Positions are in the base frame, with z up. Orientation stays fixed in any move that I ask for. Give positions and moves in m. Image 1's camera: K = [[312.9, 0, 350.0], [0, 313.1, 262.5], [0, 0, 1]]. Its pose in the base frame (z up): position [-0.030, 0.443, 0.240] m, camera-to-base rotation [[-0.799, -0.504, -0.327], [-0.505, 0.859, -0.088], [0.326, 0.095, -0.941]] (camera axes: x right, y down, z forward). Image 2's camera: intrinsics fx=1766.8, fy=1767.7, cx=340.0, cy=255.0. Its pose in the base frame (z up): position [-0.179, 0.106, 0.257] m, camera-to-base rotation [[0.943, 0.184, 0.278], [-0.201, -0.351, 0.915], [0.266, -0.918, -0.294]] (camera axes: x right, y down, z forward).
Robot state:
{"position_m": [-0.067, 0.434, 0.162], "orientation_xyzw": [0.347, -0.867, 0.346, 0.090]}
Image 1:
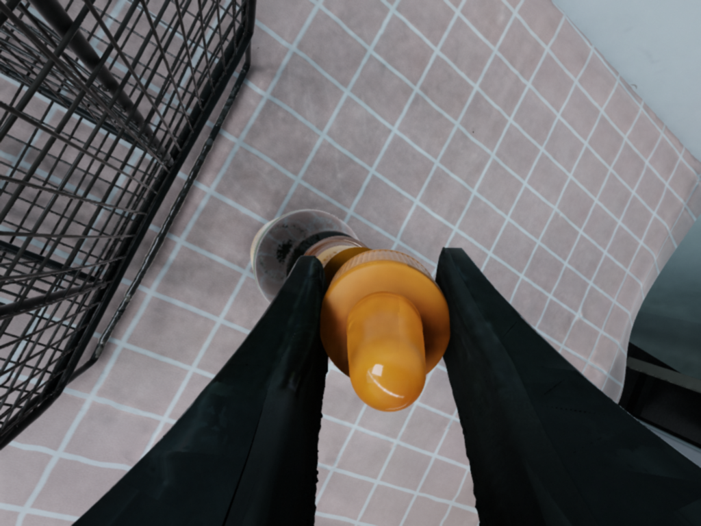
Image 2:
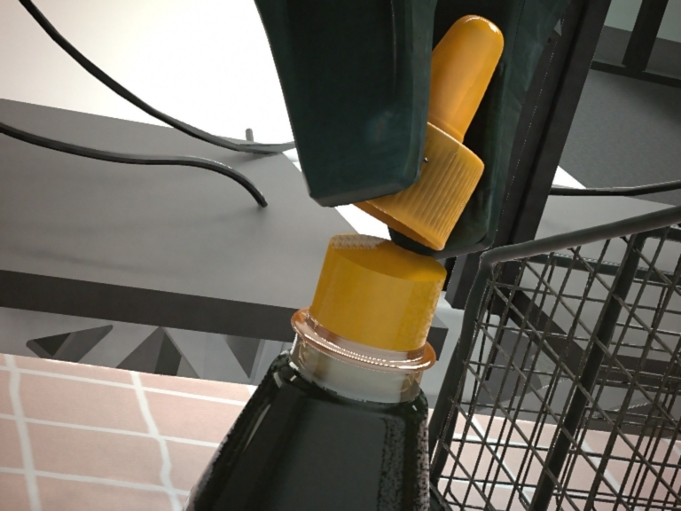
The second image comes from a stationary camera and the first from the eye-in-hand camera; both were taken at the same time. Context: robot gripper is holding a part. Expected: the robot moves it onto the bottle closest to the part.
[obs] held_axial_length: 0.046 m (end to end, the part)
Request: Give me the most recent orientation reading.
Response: [0.347, -0.867, 0.346, 0.090]
